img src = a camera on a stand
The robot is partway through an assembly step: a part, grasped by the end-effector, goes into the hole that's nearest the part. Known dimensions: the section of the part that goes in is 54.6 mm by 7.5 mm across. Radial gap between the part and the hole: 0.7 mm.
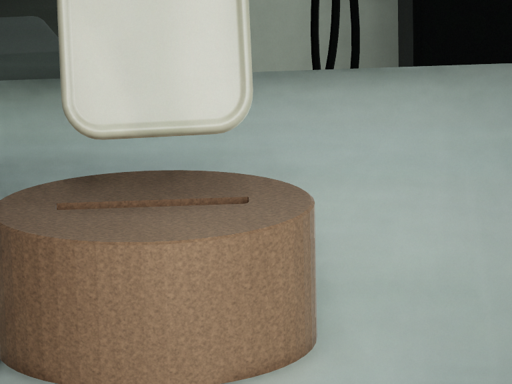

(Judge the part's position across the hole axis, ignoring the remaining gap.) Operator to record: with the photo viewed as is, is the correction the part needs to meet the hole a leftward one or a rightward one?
Leftward
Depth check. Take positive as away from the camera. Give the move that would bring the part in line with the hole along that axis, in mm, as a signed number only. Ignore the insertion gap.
+4
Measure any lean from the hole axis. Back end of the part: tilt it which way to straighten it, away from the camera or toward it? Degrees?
Toward the camera, 14°
